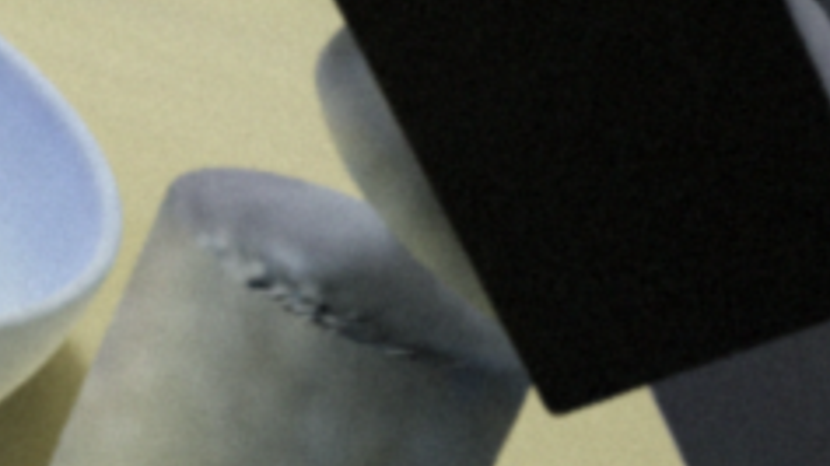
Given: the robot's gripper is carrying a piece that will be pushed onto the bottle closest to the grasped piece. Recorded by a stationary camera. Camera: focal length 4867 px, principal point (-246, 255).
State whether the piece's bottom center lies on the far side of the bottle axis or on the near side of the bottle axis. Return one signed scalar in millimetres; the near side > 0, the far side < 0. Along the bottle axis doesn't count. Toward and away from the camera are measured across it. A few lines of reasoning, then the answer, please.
Bottom at (474, 205), bottle at (357, 269)
Gap along the axis ≈ 5.9 mm
Pushed straight on, it lands at (438, 282)
Its miss has a component of 21.0 px to the far side
Scale that way ≈ 5.01 px/mm
Offset = 21.0 / 5.01 = 4.2 mm
So: -4.2
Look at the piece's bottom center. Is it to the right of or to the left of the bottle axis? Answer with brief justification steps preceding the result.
Bottom at (474, 205), bottle at (357, 269)
Gap along the axis ≈ 5.9 mm
Pushed straight on, it lands at (438, 282)
Its miss has a component of 80.1 px right
Scale that way ≈ 15.25 px/mm
Offset = 80.1 / 15.25 = 5.3 mm
So: Right
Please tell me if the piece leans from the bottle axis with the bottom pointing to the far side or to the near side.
Far side
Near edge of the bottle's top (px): (325, 333)
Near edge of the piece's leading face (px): (432, 286)
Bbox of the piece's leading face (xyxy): [303, 44, 641, 373]
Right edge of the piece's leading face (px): (639, 348)
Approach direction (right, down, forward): [-0.34, 0.86, 0.38]
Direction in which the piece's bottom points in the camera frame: [-0.58, 0.66, 0.48]
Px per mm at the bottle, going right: 15.3
